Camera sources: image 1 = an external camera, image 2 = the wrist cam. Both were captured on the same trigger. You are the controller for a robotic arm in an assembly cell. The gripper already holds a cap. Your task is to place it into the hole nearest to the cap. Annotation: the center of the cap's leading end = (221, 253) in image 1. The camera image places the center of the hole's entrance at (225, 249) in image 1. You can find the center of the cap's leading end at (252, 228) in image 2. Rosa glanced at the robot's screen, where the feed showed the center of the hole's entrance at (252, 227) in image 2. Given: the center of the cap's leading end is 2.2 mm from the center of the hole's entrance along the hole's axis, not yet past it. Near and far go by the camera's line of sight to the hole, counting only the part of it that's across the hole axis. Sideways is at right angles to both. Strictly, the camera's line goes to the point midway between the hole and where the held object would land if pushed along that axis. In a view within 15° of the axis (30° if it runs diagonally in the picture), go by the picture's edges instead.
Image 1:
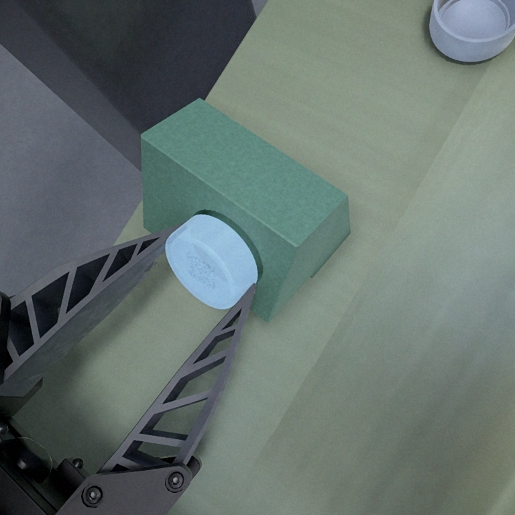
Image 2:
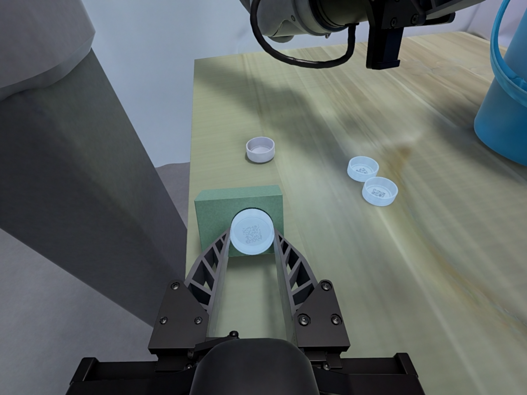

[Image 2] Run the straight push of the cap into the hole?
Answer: Yes. It's lined up and straight, so push it straight in.
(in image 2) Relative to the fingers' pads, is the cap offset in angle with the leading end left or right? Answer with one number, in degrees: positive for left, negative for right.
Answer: 0
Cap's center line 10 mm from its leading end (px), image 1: (202, 269)
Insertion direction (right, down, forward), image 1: [0.60, -0.59, 0.54]
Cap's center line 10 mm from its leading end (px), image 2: (252, 234)
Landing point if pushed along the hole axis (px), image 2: (252, 227)
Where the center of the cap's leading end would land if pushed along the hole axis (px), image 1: (225, 249)
